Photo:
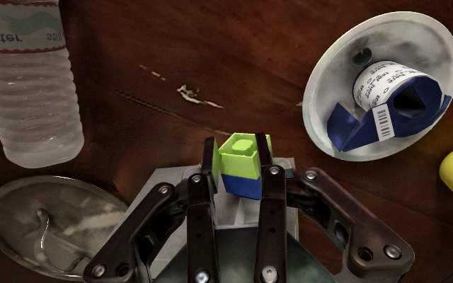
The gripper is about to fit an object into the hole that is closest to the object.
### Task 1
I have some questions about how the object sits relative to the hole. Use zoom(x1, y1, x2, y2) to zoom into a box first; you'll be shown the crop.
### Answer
zoom(180, 120, 320, 260)
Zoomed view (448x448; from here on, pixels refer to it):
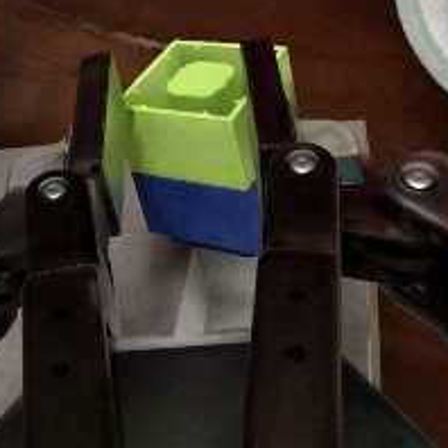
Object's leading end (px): (232, 216)
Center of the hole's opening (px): (249, 293)
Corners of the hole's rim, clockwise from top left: (193, 247), (321, 242), (317, 349), (170, 349)
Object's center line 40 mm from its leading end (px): (202, 86)
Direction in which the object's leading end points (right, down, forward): [0.23, 0.86, 0.46]
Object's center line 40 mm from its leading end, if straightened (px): (200, 88)
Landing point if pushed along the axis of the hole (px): (238, 241)
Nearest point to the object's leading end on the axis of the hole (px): (243, 267)
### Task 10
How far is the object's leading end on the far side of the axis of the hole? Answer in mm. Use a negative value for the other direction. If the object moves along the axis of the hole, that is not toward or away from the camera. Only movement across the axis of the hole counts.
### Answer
19.2
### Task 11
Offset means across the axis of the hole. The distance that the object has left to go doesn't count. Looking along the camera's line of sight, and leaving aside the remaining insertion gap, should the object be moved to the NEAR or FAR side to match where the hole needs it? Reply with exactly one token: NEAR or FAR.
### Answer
NEAR
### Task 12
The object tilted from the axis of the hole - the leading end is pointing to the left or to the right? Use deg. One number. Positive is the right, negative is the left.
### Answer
-0.7
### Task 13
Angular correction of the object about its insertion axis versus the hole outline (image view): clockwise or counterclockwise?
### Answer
counterclockwise
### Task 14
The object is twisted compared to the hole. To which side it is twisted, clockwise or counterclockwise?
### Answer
Clockwise
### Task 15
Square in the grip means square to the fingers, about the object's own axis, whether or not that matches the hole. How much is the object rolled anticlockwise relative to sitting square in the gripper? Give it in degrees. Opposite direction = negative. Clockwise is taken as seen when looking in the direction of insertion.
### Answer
-28.8
